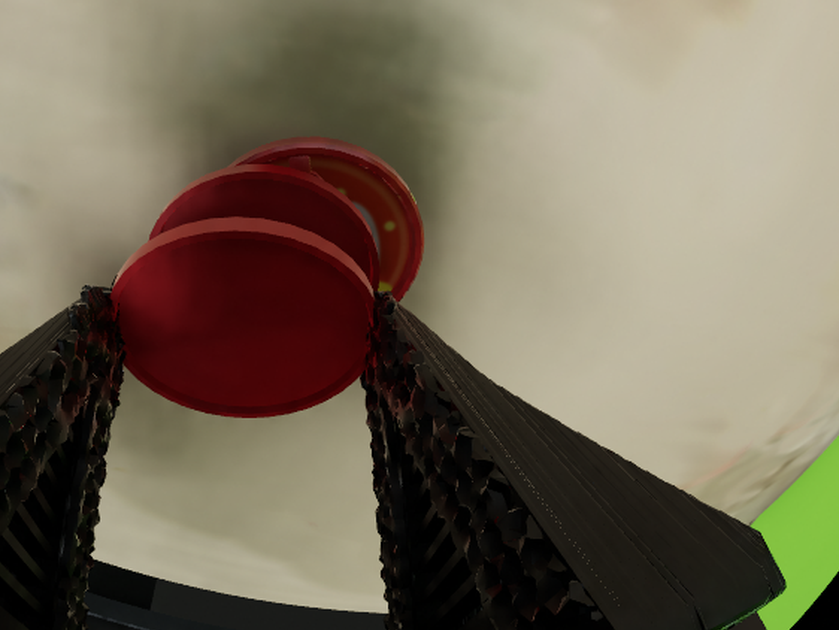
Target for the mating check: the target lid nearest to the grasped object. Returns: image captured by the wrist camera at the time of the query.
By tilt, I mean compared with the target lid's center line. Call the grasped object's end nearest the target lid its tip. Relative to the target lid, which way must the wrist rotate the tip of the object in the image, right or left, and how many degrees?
Right, 4.0 degrees
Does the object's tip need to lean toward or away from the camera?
It needs to lean away from the camera.
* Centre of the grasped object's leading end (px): [243, 324]
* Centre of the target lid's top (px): [260, 280]
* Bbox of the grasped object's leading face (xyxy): [111, 214, 376, 402]
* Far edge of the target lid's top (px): [248, 364]
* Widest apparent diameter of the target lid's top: 236 px
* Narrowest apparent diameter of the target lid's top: 192 px
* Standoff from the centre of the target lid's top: 15.3 mm
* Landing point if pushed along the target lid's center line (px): [250, 278]
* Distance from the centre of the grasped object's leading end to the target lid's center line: 2.2 mm
